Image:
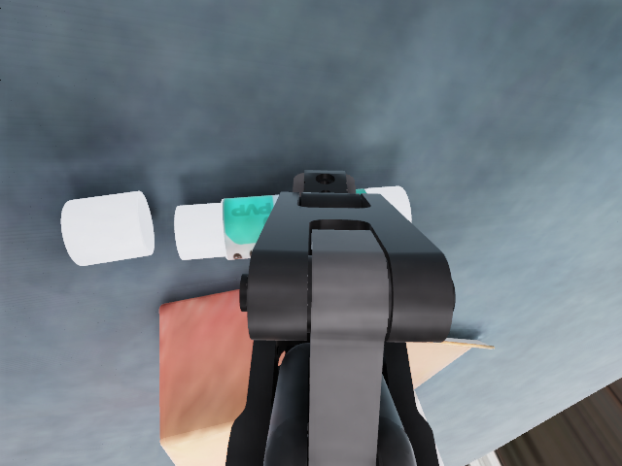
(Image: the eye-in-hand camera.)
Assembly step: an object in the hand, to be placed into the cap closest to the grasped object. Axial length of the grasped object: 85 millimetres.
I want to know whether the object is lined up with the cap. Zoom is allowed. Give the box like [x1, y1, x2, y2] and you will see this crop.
[100, 150, 300, 350]
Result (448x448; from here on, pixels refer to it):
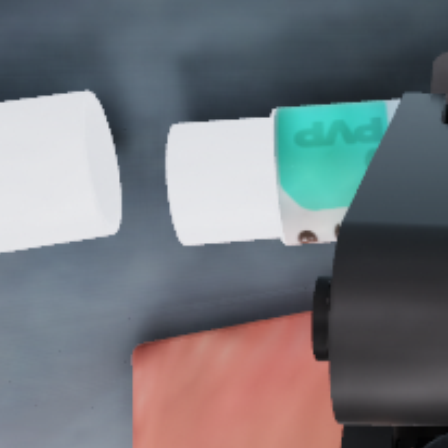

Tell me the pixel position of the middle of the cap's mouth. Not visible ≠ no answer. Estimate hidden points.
[102, 162]

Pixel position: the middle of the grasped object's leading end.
[180, 184]

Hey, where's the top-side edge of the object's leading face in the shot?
[174, 123]

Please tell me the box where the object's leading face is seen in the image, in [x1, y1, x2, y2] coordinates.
[165, 124, 193, 245]

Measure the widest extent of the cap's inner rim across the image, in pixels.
127 px

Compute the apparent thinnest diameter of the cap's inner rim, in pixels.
27 px

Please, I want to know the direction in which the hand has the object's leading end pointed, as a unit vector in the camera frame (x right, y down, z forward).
[-0.99, 0.08, -0.11]

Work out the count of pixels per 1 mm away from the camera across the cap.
1.3

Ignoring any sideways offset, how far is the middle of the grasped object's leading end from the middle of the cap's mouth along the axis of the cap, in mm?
11 mm

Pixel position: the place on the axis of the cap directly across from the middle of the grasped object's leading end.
[173, 152]

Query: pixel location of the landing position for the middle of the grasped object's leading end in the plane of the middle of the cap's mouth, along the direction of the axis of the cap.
[110, 195]

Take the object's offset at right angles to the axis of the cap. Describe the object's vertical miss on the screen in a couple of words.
Too far down

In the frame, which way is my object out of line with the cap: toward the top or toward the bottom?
bottom

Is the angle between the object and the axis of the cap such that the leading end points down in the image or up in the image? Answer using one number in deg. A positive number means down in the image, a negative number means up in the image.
-4

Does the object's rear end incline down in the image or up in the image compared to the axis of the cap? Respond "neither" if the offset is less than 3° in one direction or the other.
down

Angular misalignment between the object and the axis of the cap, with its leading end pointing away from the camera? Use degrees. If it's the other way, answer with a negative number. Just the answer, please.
4

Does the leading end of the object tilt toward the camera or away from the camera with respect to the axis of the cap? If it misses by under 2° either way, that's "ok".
away

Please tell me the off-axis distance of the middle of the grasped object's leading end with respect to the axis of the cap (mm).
6 mm
